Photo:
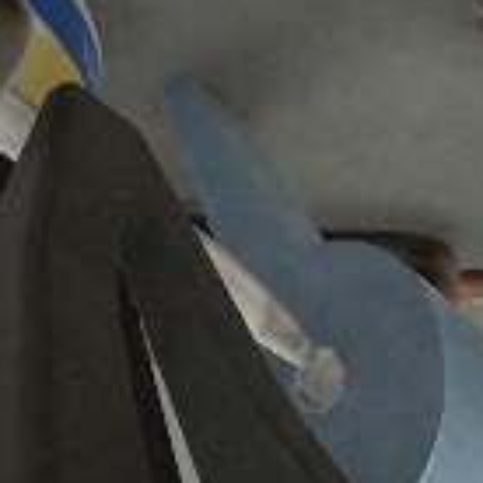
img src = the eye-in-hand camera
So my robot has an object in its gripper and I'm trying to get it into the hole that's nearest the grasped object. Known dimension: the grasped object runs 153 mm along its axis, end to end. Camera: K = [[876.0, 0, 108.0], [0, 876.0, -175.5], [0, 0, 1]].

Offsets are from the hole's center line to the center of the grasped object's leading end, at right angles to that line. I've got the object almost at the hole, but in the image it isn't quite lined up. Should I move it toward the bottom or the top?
bottom
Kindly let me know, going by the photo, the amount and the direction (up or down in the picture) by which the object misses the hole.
Up, 2 mm
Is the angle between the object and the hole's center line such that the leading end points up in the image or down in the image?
down
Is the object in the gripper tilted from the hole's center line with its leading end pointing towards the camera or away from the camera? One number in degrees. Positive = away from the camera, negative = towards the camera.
0
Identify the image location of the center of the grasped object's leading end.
(308, 355)
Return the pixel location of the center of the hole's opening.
(318, 378)
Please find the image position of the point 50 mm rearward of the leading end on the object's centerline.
(63, 148)
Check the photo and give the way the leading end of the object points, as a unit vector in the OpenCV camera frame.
[0.65, 0.69, 0.32]
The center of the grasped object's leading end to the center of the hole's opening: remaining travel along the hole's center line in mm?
4 mm
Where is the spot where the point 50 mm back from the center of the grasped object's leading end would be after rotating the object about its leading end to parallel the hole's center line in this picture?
(50, 167)
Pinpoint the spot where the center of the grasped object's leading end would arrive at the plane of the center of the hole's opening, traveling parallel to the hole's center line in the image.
(324, 367)
